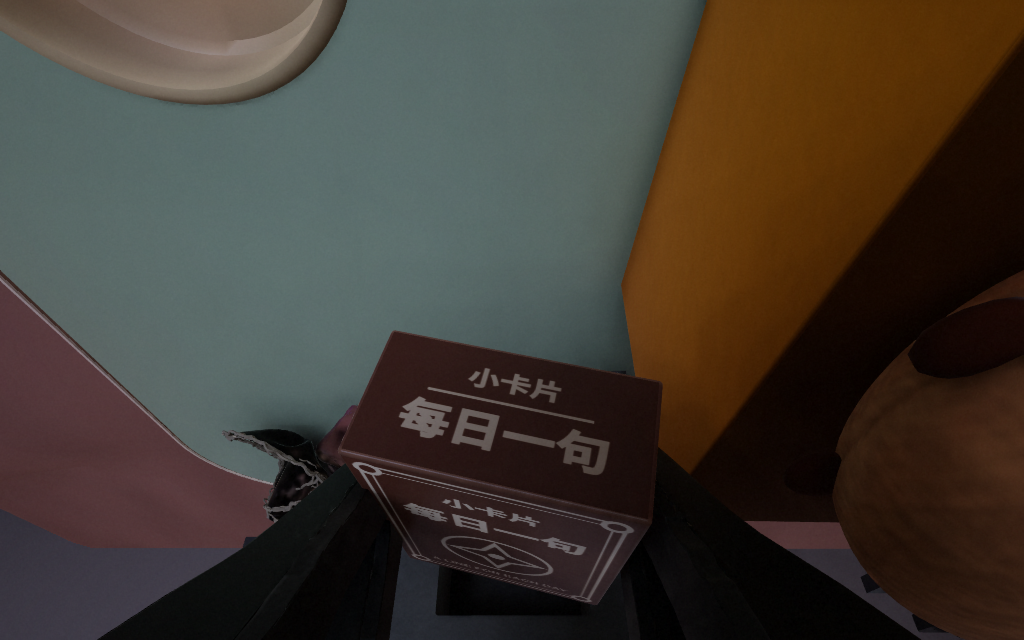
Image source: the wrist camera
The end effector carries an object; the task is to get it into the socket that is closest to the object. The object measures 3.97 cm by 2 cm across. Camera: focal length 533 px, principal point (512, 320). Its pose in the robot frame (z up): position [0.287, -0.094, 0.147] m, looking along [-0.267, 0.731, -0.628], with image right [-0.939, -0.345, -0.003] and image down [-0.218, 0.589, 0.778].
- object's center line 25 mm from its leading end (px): (509, 491)

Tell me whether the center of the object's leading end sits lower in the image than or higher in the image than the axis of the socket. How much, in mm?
lower, 5 mm

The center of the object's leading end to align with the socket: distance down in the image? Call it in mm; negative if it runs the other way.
-5
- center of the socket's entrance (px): (513, 569)
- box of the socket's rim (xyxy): [435, 528, 591, 615]
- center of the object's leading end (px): (511, 531)

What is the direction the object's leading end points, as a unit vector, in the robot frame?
[-0.36, 0.93, -0.04]
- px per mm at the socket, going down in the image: 3.7
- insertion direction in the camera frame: [0.02, 0.63, 0.78]
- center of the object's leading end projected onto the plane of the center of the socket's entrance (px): (515, 586)
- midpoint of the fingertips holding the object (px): (508, 462)
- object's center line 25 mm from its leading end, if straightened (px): (508, 487)

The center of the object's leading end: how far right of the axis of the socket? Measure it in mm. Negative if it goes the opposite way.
+1

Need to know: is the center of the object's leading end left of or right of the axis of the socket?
right

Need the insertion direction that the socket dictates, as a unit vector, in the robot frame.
[-0.37, 0.93, 0.00]

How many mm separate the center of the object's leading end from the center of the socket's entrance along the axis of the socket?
Can't tell exactly when looking along the axis: about 43 to 61 mm. A look from the side would settle it.

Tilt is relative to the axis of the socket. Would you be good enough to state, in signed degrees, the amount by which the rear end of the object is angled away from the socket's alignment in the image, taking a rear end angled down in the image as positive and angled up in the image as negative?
+2.0°

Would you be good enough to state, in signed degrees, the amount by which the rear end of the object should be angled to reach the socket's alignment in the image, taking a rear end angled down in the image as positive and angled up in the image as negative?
-2.0°

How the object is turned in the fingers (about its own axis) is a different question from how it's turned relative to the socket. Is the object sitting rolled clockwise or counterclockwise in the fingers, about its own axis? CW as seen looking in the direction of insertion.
clockwise

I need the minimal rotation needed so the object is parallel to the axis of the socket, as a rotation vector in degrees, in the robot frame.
[2, 1, 1]

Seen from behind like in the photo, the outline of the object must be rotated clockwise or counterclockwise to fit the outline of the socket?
counterclockwise

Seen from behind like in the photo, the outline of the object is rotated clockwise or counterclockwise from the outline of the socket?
clockwise
